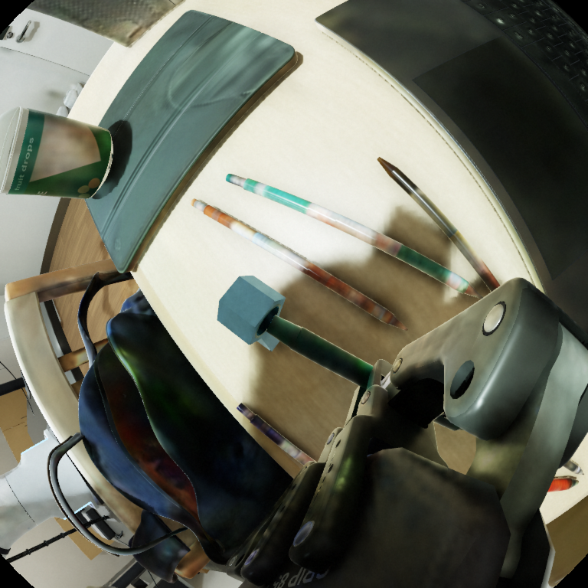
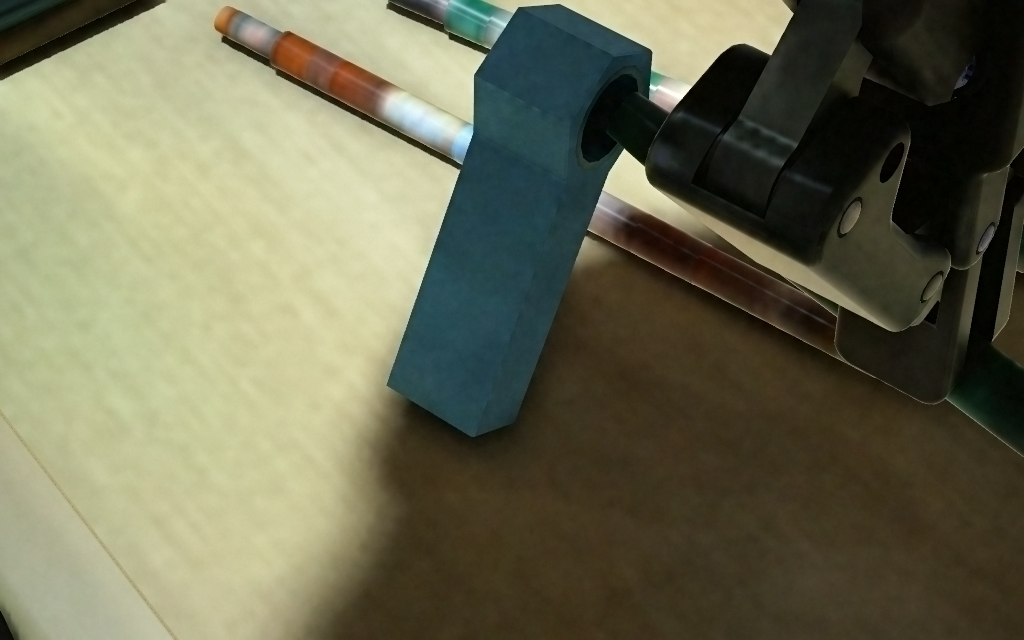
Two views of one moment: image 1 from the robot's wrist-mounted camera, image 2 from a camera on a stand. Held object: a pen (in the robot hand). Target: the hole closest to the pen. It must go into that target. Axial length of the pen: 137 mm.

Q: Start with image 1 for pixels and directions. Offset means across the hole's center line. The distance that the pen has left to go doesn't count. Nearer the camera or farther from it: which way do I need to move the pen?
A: Farther from it.
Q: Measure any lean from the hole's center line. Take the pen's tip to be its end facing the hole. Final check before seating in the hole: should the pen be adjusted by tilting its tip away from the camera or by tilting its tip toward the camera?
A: It should be adjusted by tilting its tip 13° away from the camera.
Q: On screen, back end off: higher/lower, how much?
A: Higher, 6°
